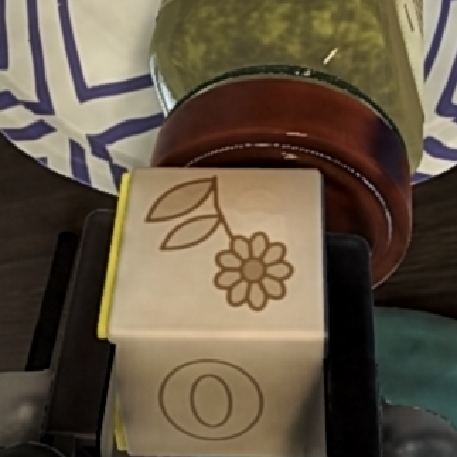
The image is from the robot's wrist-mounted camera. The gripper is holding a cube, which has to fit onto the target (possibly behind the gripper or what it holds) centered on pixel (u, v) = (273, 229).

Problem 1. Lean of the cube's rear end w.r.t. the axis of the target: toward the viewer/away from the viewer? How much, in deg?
1° toward
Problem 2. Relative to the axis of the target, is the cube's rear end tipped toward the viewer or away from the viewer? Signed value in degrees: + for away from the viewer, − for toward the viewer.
-1
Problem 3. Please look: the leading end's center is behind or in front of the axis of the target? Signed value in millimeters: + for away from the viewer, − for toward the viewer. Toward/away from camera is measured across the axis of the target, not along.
-2.8
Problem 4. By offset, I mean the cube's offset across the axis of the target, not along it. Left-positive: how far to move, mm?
-7.3 mm
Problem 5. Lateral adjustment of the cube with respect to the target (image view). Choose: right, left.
Right
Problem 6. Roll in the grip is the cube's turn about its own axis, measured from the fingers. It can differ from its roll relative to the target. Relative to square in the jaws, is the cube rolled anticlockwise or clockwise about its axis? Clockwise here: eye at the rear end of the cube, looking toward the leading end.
Anticlockwise
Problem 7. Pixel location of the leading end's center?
(226, 232)
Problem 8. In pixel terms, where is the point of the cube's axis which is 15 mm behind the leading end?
(221, 311)
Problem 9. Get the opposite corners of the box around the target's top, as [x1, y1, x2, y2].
[138, 132, 411, 311]
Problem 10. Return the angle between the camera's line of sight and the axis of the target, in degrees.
50
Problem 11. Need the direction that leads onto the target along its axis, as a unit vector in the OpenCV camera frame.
[0.09, -0.67, 0.74]
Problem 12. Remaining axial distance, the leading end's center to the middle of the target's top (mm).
4.3 mm
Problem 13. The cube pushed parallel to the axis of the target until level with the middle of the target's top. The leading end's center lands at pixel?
(229, 211)
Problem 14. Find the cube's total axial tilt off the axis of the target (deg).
4
